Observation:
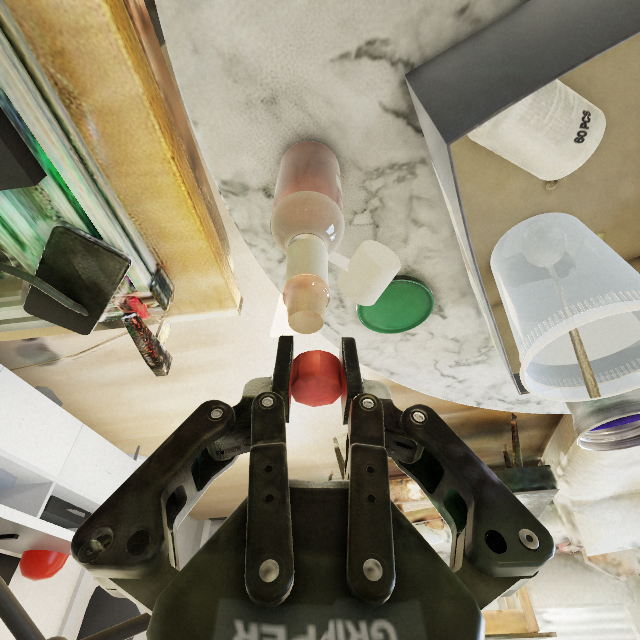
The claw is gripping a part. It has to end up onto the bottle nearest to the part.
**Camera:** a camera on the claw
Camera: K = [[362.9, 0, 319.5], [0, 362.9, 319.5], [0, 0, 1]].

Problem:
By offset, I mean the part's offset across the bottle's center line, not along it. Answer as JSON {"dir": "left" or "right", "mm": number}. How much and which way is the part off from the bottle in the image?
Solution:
{"dir": "right", "mm": 5.3}
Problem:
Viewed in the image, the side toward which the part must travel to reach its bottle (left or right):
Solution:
Left
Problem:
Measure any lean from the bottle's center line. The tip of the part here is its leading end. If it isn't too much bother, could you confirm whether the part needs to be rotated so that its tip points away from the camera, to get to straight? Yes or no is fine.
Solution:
No
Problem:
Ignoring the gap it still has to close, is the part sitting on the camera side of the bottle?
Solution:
No
